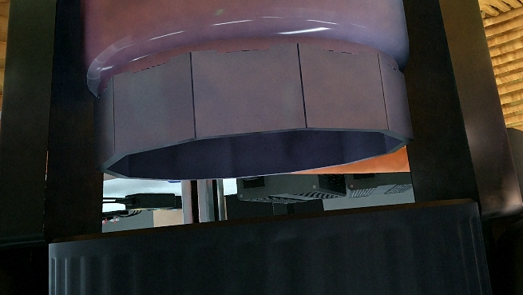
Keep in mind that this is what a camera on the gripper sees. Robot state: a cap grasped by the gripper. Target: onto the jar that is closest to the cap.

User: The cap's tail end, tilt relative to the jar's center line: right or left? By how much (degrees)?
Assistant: Left, 1°

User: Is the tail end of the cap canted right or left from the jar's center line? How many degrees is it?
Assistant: Left, 1°

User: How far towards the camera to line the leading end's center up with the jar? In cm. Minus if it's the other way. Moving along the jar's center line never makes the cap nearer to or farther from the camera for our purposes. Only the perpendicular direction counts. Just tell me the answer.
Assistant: -0.79

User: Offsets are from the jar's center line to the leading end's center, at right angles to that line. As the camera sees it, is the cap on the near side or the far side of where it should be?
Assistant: the near side

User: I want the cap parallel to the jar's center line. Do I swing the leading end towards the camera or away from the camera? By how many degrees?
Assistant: Away, 1°

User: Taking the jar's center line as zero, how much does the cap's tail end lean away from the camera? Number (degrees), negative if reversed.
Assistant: 1

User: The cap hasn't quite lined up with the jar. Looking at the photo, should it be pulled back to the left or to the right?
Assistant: It should be pulled back to the left.
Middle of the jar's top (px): (258, 161)
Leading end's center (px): (268, 218)
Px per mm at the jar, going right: 6.7
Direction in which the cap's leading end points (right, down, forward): [-0.09, -0.98, 0.19]
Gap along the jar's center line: 0.88 cm
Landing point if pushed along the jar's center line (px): (262, 152)
